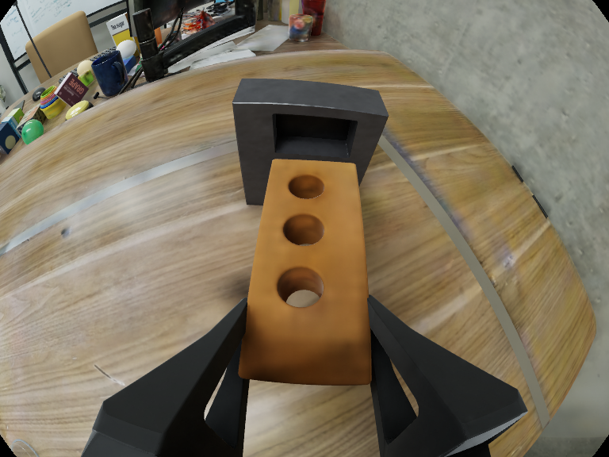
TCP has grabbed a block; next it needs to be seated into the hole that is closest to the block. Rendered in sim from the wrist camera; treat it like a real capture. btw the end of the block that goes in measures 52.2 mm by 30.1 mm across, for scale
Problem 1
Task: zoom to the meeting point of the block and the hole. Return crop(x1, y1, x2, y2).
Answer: crop(100, 30, 480, 410)
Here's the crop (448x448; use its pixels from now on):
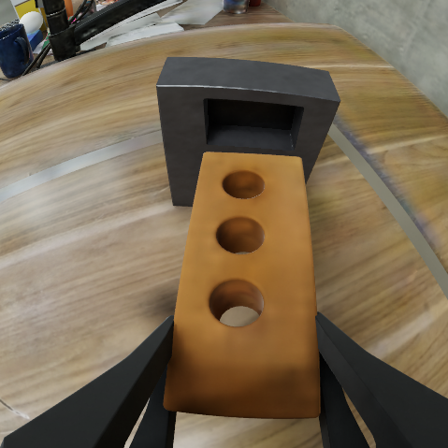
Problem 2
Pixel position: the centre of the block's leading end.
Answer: (253, 173)
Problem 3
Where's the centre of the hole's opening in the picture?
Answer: (252, 126)
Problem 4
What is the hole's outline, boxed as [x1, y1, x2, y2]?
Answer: [203, 98, 308, 151]
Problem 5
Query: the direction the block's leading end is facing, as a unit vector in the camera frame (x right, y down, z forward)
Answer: [0.06, -0.82, 0.56]
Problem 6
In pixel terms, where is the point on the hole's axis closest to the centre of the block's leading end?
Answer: (254, 162)
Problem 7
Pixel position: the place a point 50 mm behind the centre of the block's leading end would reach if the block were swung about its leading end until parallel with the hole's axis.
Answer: (256, 258)
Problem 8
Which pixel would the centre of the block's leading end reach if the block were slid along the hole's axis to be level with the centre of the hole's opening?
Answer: (252, 137)
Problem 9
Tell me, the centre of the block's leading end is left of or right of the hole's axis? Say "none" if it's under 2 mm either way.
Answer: none
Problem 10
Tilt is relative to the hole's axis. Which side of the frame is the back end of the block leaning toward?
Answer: Left
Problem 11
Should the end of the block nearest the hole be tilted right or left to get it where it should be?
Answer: left
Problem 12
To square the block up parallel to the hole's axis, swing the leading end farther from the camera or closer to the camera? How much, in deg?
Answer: Closer, 5.4 degrees
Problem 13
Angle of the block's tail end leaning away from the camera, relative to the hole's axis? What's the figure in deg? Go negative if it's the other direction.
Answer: -5.4
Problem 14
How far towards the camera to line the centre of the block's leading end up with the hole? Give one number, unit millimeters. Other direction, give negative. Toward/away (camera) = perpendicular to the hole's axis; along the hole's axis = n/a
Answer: 8.9
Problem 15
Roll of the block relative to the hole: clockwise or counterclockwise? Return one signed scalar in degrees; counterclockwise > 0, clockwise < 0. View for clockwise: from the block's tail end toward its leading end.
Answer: 4.9
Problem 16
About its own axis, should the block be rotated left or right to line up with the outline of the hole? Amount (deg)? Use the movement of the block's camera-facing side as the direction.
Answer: Right, 4.9 degrees
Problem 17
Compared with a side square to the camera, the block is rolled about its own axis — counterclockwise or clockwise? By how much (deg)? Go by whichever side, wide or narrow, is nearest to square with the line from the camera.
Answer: Clockwise, 0.8 degrees
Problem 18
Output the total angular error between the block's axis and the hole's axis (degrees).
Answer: 6.2 degrees
